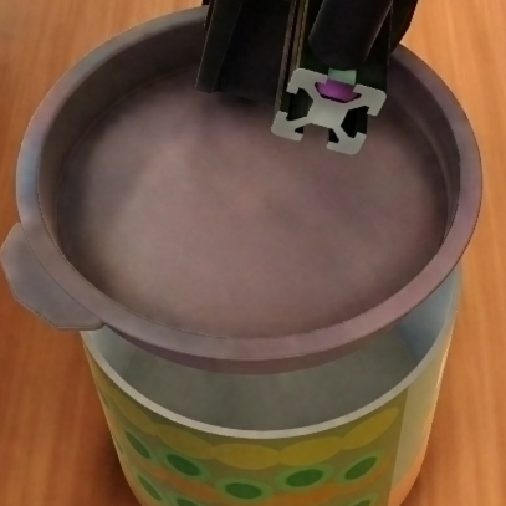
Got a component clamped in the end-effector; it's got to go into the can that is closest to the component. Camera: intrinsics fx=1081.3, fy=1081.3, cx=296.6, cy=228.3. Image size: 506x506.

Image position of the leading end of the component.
(251, 202)
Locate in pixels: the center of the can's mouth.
(265, 258)
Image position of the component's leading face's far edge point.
(245, 62)
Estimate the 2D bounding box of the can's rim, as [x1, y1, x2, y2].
[75, 118, 453, 431]
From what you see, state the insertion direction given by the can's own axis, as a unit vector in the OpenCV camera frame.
[0.00, 0.59, 0.81]
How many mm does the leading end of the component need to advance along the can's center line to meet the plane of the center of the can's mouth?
14 mm
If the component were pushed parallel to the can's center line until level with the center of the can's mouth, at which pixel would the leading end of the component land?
(254, 255)
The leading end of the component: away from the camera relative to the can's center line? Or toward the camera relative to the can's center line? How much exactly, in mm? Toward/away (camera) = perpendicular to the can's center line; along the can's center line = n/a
Away, 1 mm
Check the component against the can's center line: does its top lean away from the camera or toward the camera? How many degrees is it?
0°
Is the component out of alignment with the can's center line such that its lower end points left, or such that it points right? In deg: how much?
Left, 2°
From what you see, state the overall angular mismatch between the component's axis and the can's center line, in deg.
2°
